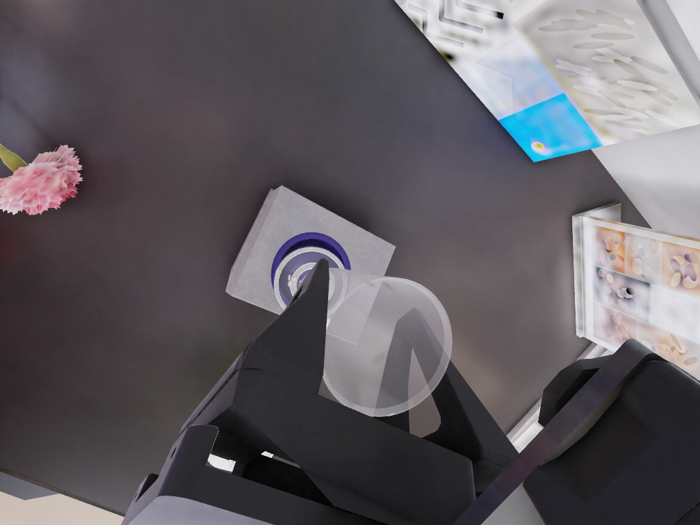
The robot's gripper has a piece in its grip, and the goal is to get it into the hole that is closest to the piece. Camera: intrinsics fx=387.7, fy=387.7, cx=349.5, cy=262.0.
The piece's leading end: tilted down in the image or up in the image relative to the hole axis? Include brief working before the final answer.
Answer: Leading end at (311, 283)
50 mm back along its center line: (326, 296)
If it were straight, that would be at (337, 289)
The difference has a component of 8.6 px down in the image
At about 1.71 px/mm, that's 8.6 / 1.71 = 5.0 mm
Its back end leans asin(5.0 / 50) = 6° that way, so its leading end points up in the image
So: up
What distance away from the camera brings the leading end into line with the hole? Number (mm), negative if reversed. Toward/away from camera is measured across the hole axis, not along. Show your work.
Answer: Leading end at (311, 283), hole at (312, 274)
Gap along the axis ≈ 17.7 mm
Pushed straight in, it lands at (303, 282)
Its miss has a component of 7.6 px closer to the camera
Scale that way ≈ 1.27 px/mm
Offset = 7.6 / 1.27 = 6.0 mm
So: 6.0
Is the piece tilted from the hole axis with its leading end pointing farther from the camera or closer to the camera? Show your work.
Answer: If it were straight, the piece would be seen about 19° from end-on
It's seen about 13° from end-on
Its back end leans 19 - 13 = 6° closer to the camera, so its leading end points farther from the camera
So: farther
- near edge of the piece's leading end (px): (273, 276)
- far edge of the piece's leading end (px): (346, 290)
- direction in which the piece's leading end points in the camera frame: [-0.28, -0.09, 0.96]
